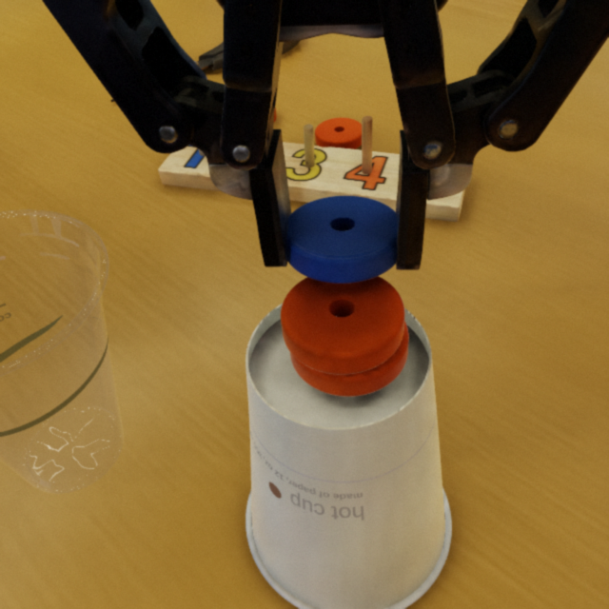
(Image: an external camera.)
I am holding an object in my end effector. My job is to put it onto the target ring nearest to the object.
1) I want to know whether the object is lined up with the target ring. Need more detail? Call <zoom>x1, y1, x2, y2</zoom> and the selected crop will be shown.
<zoom>160, 80, 480, 400</zoom>
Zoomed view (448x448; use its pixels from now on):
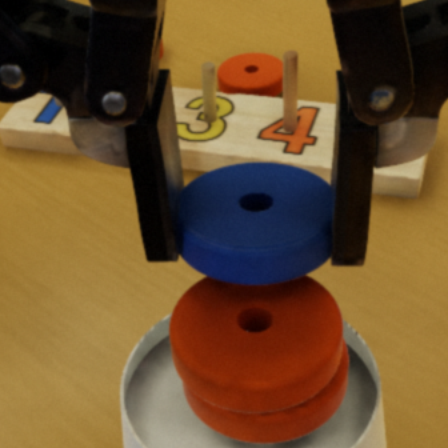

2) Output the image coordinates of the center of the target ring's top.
(255, 318)

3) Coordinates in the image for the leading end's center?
(257, 238)

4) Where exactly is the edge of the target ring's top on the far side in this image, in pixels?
(252, 260)

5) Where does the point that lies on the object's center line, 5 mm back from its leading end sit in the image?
(256, 220)

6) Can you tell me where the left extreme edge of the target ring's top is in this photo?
(168, 322)

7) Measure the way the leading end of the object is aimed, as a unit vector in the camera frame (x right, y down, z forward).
[0.06, 0.78, 0.63]

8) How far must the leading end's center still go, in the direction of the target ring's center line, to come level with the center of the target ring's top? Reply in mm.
4.2 mm

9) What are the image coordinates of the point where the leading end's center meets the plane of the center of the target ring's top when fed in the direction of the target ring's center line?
(257, 252)

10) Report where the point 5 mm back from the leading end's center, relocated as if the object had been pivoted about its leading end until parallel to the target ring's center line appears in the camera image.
(256, 221)

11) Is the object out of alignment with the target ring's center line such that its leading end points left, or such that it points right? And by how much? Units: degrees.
Left, 1°

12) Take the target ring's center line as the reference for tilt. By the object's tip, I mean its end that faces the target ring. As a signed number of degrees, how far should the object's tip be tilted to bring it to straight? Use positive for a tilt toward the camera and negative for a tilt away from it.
-6°

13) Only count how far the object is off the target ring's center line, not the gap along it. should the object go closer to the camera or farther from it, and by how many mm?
closer to the camera, 21.5 mm

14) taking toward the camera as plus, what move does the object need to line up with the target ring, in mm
+21.5 mm

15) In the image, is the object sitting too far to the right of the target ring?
Yes
